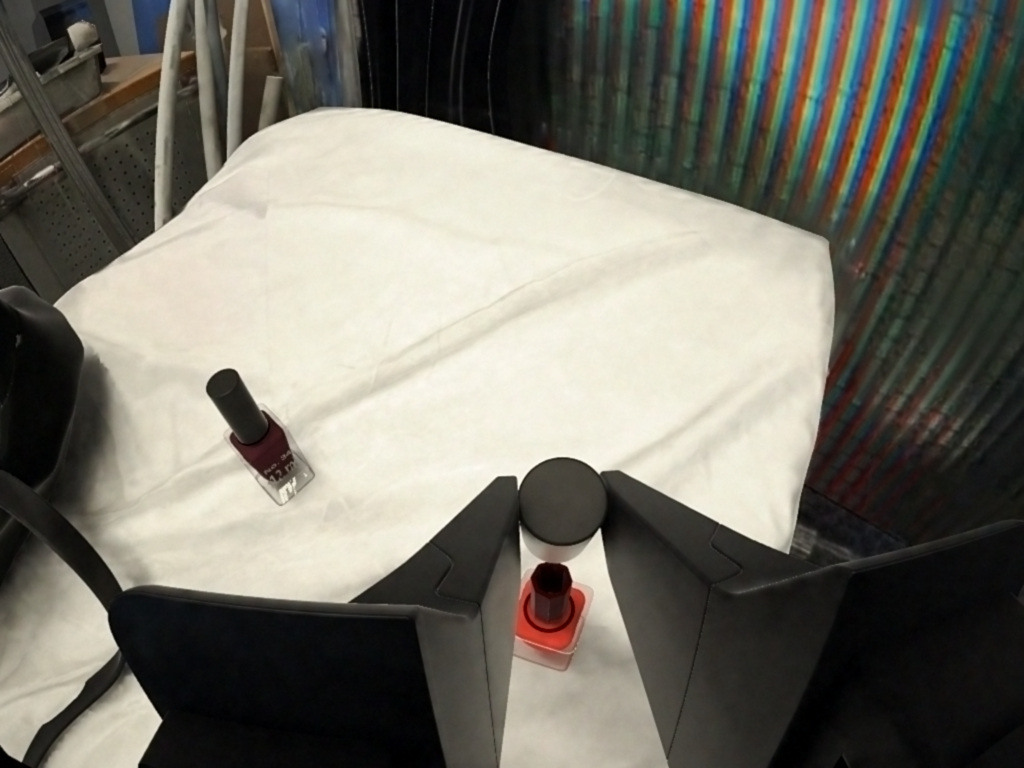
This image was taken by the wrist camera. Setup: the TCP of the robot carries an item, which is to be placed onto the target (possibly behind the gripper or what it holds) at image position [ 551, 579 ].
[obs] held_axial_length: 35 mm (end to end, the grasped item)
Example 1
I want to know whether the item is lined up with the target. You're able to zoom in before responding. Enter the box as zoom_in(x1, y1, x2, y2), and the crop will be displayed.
zoom_in(400, 340, 680, 620)
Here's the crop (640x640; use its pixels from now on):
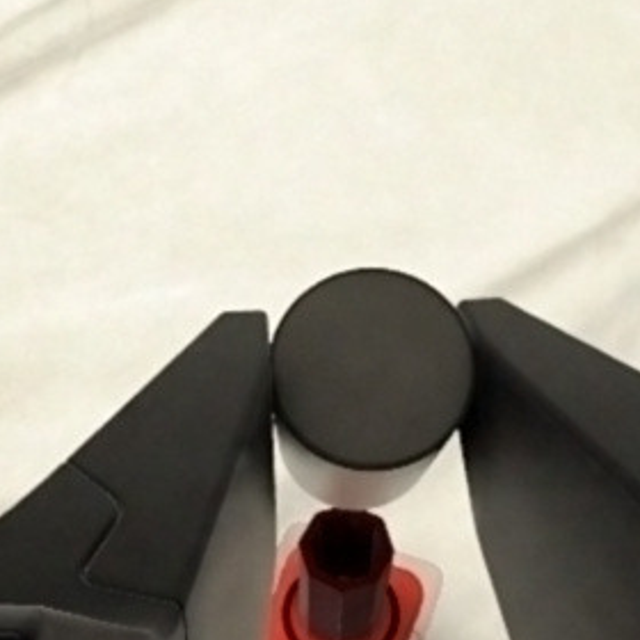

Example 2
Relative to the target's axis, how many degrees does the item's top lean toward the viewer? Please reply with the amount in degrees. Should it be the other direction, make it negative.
16.0

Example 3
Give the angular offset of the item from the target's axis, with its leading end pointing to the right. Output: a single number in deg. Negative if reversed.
-1.4
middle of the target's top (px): (346, 546)
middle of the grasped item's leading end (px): (356, 432)
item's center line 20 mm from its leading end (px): (364, 399)
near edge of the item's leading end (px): (350, 510)
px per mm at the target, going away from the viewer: 7.0
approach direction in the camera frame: [0.04, 0.65, 0.76]
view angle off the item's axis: 9.1°
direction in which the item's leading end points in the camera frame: [0.04, 0.41, 0.91]

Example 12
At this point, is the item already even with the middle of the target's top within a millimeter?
no
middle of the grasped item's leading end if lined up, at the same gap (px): (354, 437)
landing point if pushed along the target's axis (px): (347, 542)
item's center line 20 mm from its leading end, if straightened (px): (363, 342)
